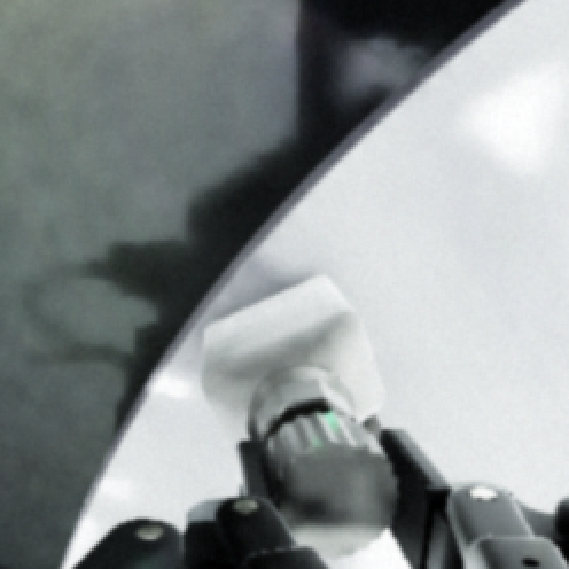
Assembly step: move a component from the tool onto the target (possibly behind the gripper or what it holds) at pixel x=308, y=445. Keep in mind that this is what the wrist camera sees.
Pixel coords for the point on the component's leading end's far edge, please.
(332, 523)
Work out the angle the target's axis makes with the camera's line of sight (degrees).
25°
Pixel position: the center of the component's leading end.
(318, 471)
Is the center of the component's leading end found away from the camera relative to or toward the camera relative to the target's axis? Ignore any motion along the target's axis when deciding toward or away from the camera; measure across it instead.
Away
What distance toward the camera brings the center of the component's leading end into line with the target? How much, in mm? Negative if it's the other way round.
+4.3
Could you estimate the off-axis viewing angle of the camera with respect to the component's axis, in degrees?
27°
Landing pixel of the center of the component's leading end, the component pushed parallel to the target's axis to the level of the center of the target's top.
(314, 459)
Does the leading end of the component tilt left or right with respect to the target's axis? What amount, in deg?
Left, 4°
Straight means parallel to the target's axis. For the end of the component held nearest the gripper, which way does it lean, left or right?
right
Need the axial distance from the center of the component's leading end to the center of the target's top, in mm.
7.5 mm
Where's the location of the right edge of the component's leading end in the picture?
(379, 451)
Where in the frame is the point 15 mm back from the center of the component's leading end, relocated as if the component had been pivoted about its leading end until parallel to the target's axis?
(325, 498)
